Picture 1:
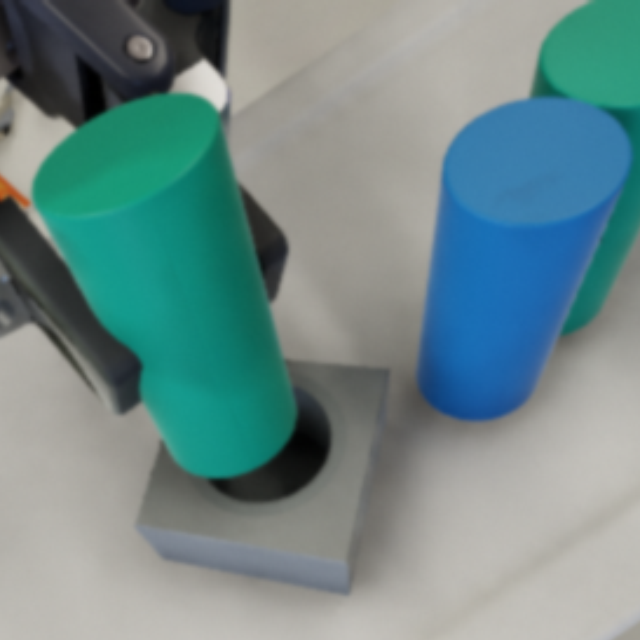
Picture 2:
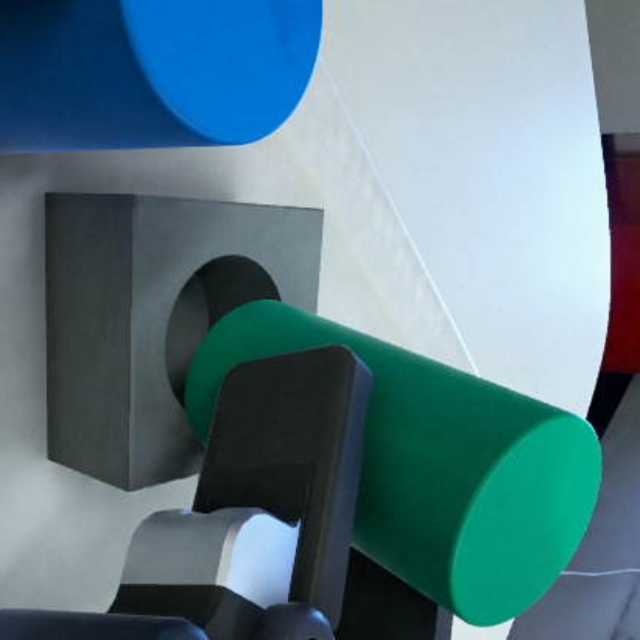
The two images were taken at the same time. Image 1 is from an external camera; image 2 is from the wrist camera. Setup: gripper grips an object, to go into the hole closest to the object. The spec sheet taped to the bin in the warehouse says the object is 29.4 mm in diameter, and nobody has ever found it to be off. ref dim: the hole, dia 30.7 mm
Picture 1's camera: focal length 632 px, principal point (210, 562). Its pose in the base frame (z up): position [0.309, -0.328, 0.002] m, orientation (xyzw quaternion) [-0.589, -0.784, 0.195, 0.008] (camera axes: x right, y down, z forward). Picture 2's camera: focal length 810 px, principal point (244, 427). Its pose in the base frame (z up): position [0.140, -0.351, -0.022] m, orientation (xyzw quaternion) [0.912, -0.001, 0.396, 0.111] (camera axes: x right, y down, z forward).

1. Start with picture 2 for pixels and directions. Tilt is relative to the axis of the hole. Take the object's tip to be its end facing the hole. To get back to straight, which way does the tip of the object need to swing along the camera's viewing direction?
Toward the camera

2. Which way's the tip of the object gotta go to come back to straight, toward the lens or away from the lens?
Toward

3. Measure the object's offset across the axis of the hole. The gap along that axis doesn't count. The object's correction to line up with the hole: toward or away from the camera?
Toward

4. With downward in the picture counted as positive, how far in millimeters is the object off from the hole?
+5.9 mm
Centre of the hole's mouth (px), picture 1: (262, 440)
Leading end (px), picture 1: (231, 425)
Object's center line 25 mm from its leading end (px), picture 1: (195, 336)
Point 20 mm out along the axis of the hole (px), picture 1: (248, 390)
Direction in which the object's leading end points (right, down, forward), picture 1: [0.29, 0.49, 0.82]
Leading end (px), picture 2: (253, 380)
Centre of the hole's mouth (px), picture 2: (229, 341)
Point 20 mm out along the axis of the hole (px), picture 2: (315, 357)
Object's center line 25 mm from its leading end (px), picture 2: (347, 429)
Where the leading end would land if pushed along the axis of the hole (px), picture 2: (229, 374)
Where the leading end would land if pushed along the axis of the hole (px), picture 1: (236, 438)
